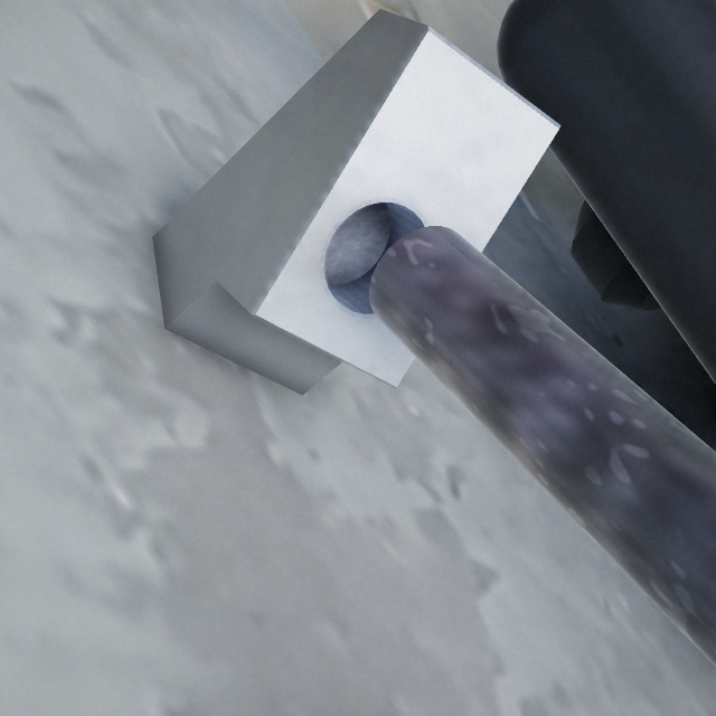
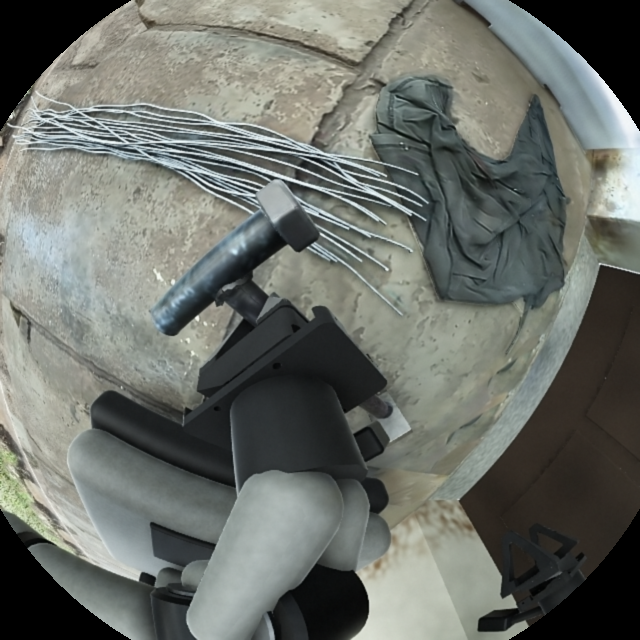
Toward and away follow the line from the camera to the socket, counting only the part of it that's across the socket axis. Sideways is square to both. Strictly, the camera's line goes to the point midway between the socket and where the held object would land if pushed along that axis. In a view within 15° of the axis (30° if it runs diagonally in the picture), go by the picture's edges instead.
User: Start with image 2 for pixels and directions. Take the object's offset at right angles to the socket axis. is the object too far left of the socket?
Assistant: yes

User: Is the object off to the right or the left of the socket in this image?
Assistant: The left

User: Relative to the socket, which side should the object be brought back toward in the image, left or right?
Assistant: Right

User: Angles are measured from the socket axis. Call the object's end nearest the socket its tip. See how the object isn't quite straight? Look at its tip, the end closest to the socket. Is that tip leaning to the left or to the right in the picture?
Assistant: Right

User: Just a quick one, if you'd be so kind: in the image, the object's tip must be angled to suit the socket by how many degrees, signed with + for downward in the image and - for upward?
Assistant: -3°

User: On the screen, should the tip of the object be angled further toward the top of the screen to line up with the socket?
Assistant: Yes

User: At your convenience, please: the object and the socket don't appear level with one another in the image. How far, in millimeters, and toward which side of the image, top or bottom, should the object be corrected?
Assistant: Toward the top, 3.2 mm

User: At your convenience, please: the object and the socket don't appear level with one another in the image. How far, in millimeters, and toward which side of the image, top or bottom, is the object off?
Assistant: Toward the bottom, 3.2 mm

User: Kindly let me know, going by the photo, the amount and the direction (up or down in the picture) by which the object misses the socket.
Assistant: Down, 3.2 mm
